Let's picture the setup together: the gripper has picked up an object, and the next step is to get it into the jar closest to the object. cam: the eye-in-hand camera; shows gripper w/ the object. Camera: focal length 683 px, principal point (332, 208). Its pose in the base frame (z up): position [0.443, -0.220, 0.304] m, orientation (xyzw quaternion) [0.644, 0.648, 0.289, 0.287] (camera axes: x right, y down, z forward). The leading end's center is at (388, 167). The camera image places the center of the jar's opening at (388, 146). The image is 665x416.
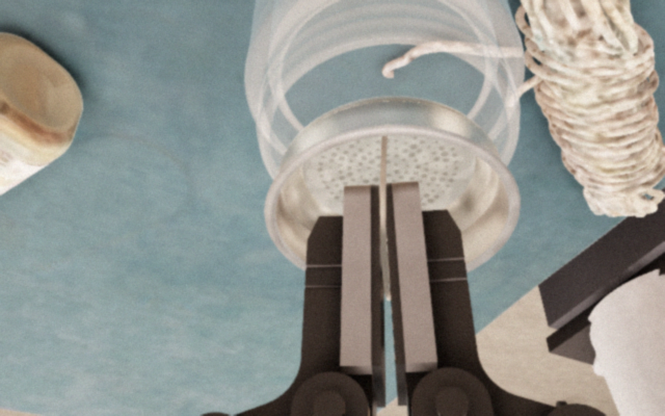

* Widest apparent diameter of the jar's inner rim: 241 px
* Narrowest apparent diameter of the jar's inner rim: 175 px
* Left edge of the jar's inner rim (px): (270, 156)
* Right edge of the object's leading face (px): (487, 160)
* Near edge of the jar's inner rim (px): (380, 45)
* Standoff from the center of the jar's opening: 6.3 mm
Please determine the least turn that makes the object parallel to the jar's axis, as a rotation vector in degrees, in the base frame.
[-1, -1, 0]
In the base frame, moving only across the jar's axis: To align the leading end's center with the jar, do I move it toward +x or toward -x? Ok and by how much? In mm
-x, 0.6 mm
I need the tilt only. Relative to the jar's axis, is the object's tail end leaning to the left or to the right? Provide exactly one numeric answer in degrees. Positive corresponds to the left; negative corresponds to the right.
1
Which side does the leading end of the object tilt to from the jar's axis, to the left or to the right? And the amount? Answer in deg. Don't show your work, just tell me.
Right, 1°
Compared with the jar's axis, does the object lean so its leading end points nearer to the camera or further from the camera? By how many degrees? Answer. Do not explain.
Nearer, 1°
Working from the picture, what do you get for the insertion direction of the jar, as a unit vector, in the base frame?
[0.00, 0.00, -1.00]
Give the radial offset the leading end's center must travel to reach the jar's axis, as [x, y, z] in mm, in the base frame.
[-0.6, 0.3, 0.0]
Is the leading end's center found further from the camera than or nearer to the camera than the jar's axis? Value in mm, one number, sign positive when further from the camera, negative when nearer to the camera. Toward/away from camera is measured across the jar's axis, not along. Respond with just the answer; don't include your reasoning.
0.6
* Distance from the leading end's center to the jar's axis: 0.7 mm
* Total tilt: 2°
